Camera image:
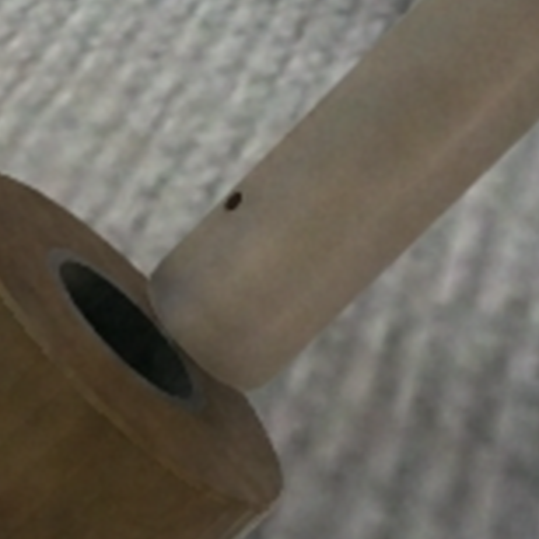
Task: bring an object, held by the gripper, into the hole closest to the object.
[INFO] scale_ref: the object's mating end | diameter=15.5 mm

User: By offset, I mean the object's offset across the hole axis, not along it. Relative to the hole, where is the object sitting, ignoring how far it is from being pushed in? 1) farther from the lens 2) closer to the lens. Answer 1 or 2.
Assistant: 1
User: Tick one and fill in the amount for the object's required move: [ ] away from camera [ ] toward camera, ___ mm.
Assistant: Toward camera, 6 mm
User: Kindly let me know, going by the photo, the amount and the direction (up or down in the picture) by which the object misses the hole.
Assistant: Down, 5 mm
